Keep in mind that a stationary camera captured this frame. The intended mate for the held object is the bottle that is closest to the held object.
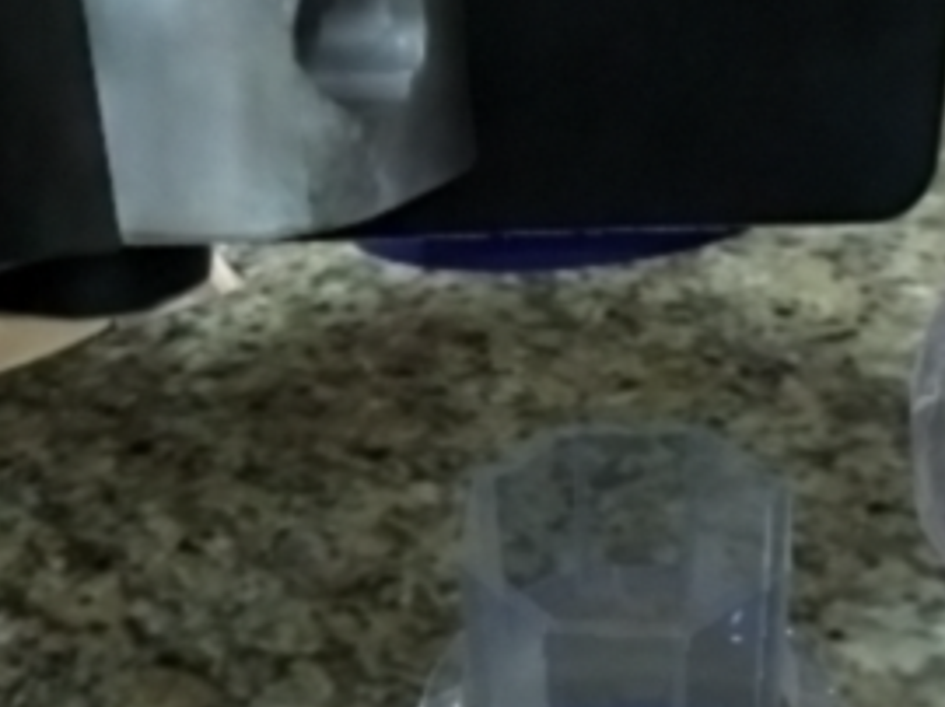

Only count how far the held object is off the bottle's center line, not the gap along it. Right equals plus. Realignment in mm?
3.5 mm
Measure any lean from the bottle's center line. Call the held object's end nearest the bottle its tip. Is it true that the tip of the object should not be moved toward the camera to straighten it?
Yes
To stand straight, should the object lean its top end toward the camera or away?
toward
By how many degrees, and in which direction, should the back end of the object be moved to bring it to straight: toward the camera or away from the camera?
15°, toward the camera
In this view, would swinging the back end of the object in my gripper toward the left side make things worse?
Yes
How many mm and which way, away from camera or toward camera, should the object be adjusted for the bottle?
10.5 mm toward the camera.
